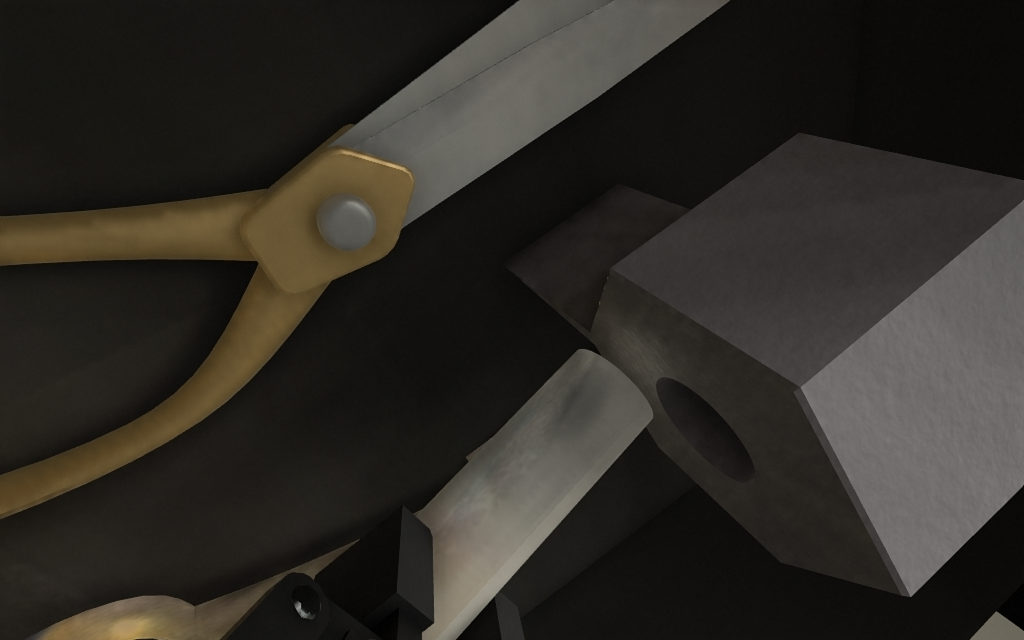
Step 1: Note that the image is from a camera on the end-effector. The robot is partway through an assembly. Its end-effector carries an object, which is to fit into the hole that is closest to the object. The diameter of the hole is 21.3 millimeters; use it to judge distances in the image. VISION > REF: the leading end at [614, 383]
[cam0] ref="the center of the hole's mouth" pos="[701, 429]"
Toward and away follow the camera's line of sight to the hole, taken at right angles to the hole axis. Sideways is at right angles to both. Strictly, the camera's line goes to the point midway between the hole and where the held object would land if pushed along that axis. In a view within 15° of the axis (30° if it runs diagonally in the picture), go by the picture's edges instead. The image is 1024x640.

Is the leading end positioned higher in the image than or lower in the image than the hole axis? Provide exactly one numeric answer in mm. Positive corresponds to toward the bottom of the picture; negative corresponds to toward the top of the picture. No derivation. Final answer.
-15.0
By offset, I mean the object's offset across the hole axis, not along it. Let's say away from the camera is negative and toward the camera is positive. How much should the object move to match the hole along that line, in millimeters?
+5.6 mm
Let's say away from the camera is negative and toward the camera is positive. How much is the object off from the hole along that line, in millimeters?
-5.6 mm
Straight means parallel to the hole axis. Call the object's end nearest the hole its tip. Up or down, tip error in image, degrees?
Up 9.0°
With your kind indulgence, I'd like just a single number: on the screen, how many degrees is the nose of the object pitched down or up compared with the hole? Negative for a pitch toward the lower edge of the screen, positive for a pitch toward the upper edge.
+9.0°
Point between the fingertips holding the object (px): [422, 584]
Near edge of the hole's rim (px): [724, 419]
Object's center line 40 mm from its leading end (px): [456, 552]
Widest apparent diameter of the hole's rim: 139 px
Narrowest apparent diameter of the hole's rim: 42 px
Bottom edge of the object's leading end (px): [653, 418]
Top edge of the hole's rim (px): [657, 379]
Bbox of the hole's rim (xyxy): [655, 377, 755, 483]
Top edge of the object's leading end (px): [577, 350]
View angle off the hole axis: 71.5°
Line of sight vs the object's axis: 75.1°
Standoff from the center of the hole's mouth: 5.0 mm
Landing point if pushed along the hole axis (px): [634, 367]
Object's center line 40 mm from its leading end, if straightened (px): [434, 522]
